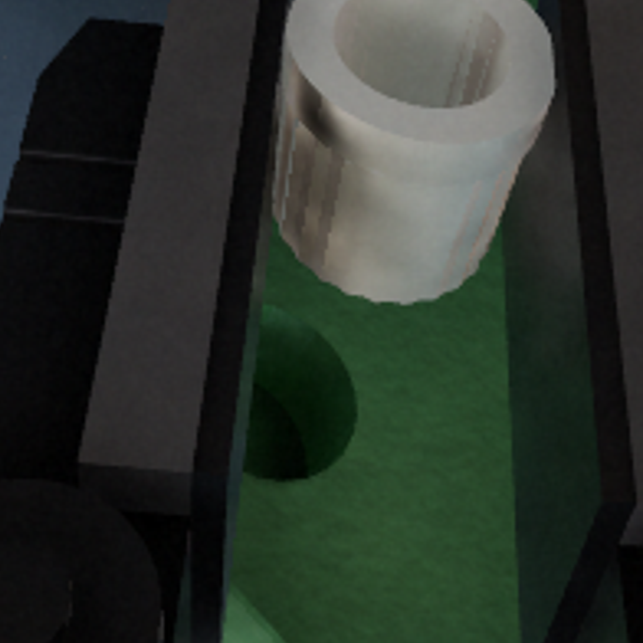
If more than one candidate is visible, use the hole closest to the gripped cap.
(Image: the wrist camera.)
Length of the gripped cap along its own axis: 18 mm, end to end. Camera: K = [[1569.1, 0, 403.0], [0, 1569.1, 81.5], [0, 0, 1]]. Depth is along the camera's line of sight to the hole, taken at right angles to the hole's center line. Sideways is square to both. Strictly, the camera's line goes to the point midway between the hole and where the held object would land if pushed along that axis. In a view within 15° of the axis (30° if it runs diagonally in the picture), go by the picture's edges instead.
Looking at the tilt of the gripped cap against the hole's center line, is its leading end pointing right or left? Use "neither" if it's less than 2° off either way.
right
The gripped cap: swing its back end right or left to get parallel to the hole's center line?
right
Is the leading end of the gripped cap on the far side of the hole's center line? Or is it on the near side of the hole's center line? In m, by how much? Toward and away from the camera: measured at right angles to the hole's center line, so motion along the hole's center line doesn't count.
near side, 0.0054 m
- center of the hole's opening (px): [264, 388]
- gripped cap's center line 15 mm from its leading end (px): [419, 75]
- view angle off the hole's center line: 37°
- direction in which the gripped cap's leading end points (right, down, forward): [-0.17, 0.68, 0.71]
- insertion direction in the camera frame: [-0.43, 0.62, 0.66]
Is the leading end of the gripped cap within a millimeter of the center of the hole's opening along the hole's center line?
no
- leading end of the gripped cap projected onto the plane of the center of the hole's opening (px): [229, 431]
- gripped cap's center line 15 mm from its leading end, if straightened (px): [483, 90]
